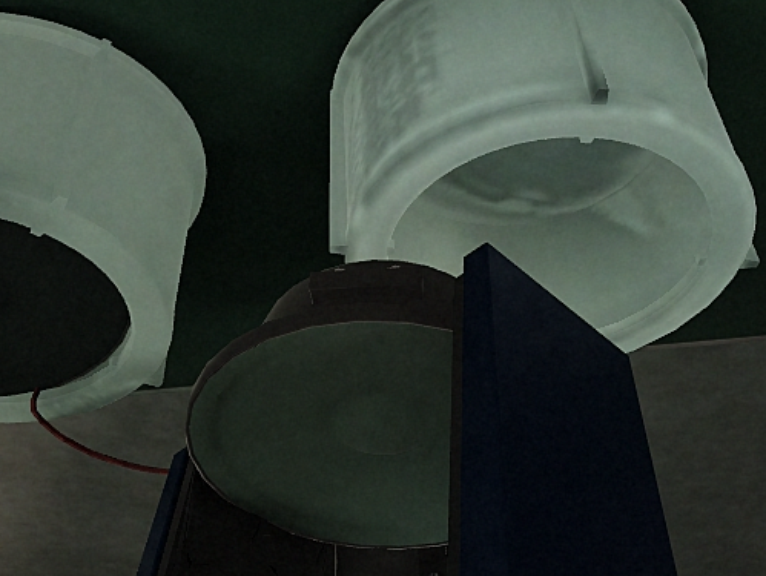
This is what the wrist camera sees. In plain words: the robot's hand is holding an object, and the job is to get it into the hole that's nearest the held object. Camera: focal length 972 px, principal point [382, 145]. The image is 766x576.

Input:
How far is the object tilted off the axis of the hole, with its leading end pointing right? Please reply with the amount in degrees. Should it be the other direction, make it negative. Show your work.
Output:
Leading end at [385, 332]
10 mm back along its center line: [383, 388]
If it were straight, that would be at [388, 391]
The difference has a component of 4.2 px left
At about 7.19 px/mm, that's 4.2 / 7.19 = 0.6 mm
Its back end leans asin(0.6 / 10) = 3° that way, so its leading end points right
So: 3
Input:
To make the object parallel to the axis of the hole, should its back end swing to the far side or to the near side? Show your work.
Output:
Leading end at [385, 332]
10 mm back along its center line: [383, 388]
If it were straight, that would be at [388, 391]
The difference has a component of 3.2 px to the near side
At about 4.07 px/mm, that's 3.2 / 4.07 = 0.8 mm
Its back end leans asin(0.8 / 10) = 5° that way, so its leading end points to the far side
So: Far side
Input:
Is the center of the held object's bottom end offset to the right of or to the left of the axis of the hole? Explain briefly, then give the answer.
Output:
Leading end at [385, 332], hole at [548, 258]
Gap along the axis ≈ 11.2 mm
Pushed straight in, it lands at [382, 272]
Its miss has a component of 166.6 px left
Scale that way ≈ 6.5 px/mm
Offset = 166.6 / 6.5 = 25.6 mm
So: Left
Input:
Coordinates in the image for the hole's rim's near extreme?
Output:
[544, 141]
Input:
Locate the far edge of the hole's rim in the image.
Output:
[552, 352]
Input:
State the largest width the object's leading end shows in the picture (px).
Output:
228
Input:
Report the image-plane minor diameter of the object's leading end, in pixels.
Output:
148
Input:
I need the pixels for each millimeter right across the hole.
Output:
6.6
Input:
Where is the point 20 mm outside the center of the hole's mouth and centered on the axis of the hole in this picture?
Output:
[572, 369]
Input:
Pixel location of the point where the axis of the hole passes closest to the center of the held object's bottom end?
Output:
[561, 318]
